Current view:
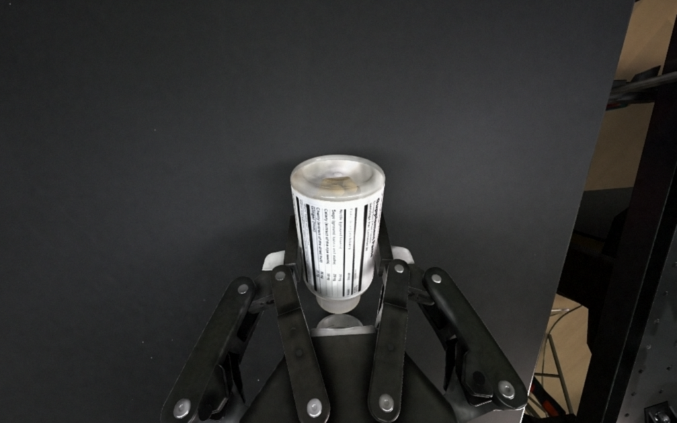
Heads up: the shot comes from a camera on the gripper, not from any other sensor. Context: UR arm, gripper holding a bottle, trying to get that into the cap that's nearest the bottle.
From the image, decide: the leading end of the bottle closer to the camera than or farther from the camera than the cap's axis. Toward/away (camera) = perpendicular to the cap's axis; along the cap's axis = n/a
closer
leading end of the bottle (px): [338, 293]
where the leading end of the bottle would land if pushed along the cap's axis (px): [338, 332]
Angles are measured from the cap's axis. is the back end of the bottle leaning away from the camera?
no
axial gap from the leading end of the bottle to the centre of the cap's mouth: 35.9 mm
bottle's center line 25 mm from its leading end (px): [338, 271]
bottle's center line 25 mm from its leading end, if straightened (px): [338, 263]
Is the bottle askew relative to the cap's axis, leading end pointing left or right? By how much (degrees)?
0 degrees
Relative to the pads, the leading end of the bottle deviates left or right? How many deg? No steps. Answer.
1 degree left
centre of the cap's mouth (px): [340, 329]
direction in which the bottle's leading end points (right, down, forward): [0.00, 0.82, 0.57]
